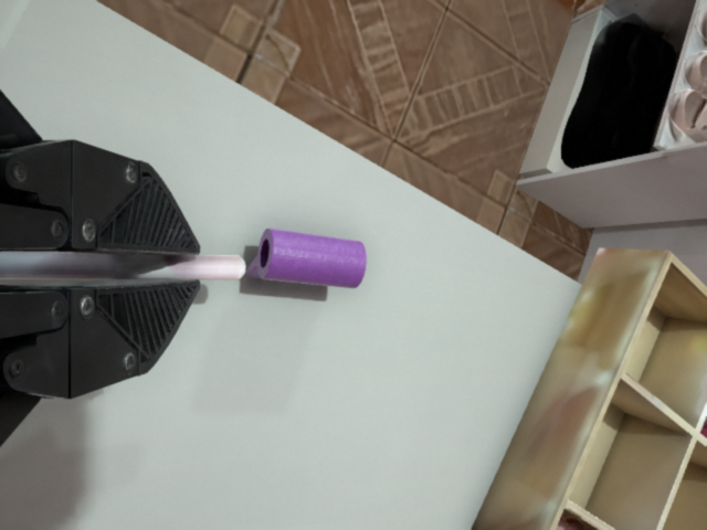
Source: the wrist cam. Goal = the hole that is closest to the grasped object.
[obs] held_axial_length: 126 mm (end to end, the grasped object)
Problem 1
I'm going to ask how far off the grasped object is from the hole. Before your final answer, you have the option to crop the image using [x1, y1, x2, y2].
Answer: [160, 170, 330, 340]
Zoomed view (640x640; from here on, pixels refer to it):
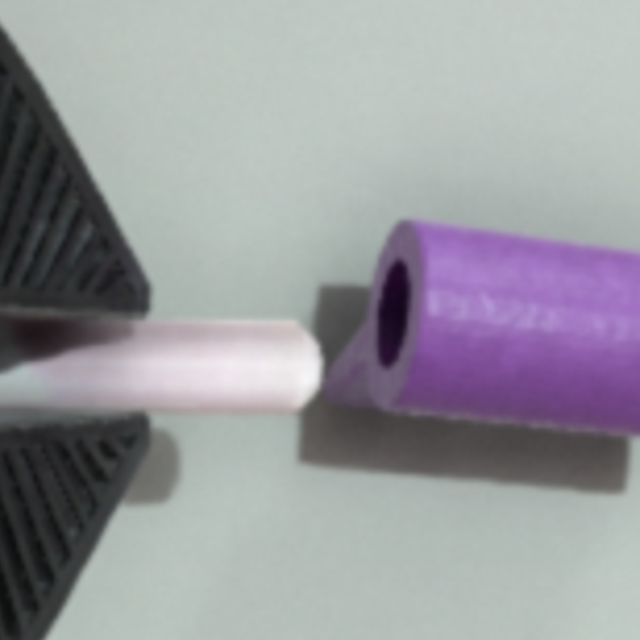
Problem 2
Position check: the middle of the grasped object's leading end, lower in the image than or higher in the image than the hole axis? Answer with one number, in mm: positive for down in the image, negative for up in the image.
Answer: 6.4
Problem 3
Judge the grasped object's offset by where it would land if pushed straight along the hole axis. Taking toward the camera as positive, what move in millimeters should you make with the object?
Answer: -20.3 mm
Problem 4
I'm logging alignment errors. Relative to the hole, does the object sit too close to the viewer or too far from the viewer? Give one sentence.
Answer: It sits too close to the viewer.
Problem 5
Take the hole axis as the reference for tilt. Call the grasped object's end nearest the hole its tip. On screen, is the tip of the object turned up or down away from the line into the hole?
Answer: up
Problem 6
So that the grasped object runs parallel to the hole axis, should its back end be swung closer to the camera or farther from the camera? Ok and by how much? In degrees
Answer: 0 degrees
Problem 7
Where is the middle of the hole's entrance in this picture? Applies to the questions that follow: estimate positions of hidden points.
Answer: [392, 314]
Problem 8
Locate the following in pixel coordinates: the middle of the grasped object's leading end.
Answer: [315, 367]
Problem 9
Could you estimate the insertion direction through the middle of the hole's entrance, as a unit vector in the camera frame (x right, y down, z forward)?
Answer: [0.90, 0.11, 0.42]
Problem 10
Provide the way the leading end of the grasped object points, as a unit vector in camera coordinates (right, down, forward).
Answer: [0.90, 0.01, 0.43]
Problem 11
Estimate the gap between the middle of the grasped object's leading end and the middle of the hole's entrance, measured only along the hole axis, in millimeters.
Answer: 12.9 mm
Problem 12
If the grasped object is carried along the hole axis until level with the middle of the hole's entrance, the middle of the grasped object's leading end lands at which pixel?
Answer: [441, 381]
